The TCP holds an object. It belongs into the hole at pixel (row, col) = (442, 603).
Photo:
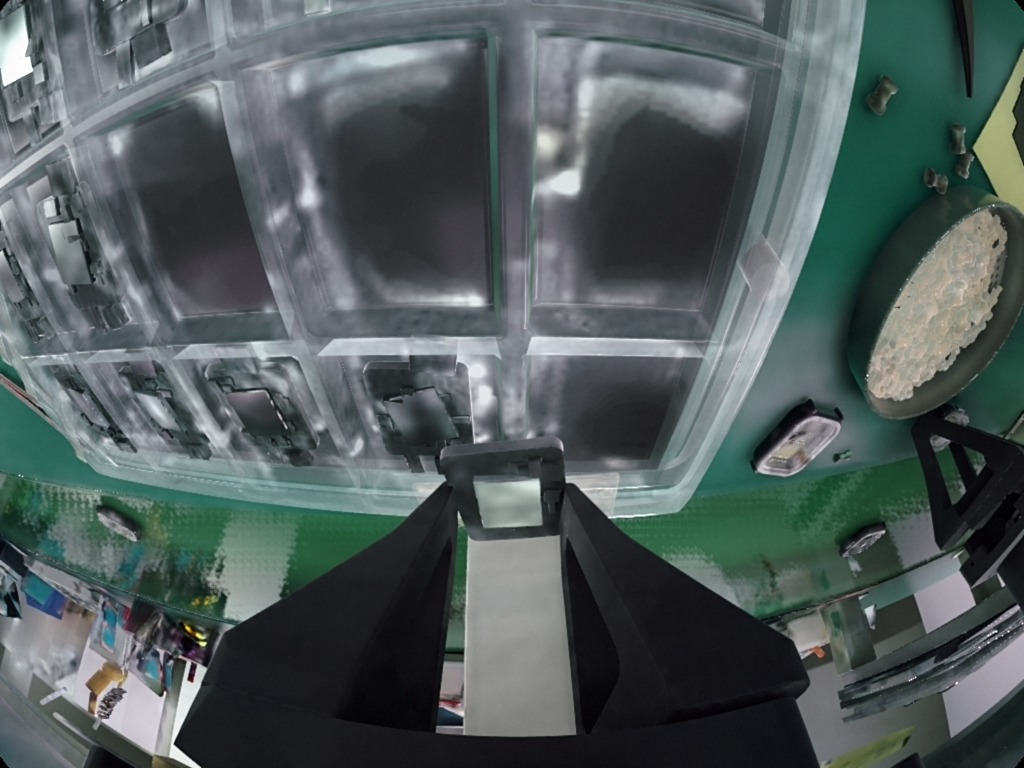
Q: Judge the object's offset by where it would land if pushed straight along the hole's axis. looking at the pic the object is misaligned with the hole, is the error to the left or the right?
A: to the left
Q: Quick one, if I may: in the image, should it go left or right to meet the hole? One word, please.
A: right
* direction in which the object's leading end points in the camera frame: [0.00, -0.62, 0.79]
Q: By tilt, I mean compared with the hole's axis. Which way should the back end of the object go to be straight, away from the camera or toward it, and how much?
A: Away from the camera, 6 degrees.
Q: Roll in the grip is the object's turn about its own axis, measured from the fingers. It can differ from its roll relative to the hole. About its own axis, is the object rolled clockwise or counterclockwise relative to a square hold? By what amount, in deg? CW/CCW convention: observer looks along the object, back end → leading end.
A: counterclockwise, 9°
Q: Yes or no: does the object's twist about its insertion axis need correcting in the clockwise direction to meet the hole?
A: Yes
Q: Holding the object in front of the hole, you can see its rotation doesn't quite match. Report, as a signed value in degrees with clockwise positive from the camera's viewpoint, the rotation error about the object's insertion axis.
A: -9 degrees
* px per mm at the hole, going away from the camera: 2.2
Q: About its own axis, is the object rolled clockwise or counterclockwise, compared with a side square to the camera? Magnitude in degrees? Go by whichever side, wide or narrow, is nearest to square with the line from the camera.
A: counterclockwise, 8°
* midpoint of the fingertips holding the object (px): (508, 500)
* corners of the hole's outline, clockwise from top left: (528, 355), (711, 359), (650, 498), (520, 501)
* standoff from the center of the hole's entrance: 15 mm
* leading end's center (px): (510, 491)
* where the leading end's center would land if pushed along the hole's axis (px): (510, 447)
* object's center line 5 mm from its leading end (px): (510, 506)
